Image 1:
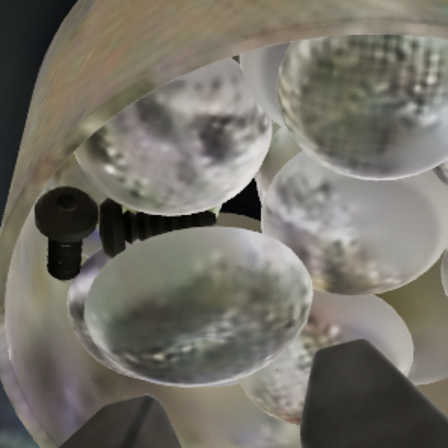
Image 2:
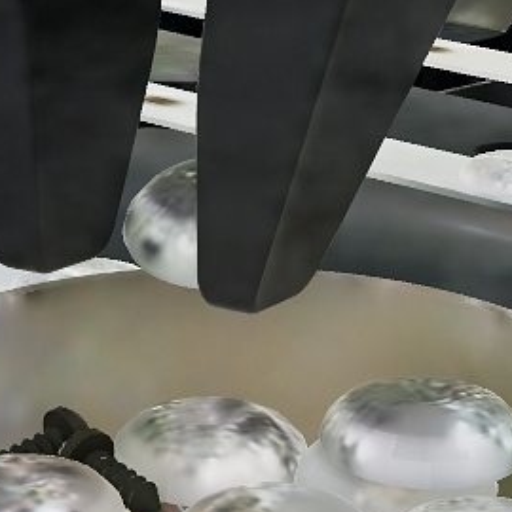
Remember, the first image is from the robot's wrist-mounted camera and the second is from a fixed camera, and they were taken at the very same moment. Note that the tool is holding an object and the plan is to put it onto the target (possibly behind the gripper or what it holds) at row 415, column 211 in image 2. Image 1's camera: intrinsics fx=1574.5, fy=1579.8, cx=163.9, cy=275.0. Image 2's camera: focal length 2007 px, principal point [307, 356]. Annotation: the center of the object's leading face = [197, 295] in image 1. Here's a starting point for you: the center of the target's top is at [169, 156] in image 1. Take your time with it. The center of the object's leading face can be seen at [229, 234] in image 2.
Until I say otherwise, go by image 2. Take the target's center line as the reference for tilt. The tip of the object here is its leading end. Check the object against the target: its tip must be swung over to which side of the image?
Left

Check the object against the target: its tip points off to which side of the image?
Right

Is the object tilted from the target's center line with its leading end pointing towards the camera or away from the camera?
Away

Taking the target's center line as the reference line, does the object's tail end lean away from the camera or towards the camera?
Towards

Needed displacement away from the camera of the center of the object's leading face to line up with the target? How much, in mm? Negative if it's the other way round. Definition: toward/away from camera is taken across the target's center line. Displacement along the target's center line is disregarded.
2

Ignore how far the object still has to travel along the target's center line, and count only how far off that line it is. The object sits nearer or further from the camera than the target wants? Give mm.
Nearer, 2 mm.

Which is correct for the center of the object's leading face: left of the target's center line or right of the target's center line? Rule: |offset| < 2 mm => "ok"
ok

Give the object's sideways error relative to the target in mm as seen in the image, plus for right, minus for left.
+1 mm
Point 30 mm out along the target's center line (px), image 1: [163, 445]
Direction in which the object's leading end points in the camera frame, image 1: [-0.10, -0.80, 0.59]
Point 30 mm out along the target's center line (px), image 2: [219, 33]
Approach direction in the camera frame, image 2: [-0.04, 0.94, 0.35]
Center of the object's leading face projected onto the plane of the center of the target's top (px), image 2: [224, 424]
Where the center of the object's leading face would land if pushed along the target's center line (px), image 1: [197, 162]

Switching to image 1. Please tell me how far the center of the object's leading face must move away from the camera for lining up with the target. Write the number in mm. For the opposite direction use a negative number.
-1

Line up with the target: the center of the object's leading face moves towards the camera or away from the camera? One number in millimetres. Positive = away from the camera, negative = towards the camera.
-1
